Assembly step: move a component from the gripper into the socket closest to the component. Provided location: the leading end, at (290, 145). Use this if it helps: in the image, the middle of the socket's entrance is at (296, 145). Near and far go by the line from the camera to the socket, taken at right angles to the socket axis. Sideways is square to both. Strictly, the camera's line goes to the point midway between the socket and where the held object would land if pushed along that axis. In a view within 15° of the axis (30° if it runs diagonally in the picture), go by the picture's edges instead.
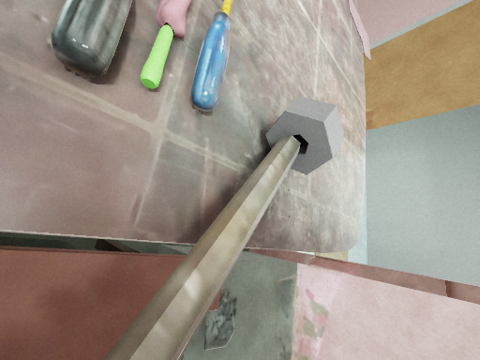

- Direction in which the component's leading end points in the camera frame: [0.46, -0.54, 0.71]
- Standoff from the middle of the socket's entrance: 3 mm
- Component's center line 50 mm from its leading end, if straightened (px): (264, 173)
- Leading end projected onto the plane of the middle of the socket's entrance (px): (291, 143)
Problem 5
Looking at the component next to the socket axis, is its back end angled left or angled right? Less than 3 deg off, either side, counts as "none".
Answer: Right
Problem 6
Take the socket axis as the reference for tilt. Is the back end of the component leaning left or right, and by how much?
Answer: Right, 4°
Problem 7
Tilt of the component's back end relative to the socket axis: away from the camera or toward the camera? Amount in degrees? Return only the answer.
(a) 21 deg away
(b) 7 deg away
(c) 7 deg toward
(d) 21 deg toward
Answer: c
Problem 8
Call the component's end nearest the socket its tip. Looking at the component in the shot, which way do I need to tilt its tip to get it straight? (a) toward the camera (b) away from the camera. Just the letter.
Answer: a
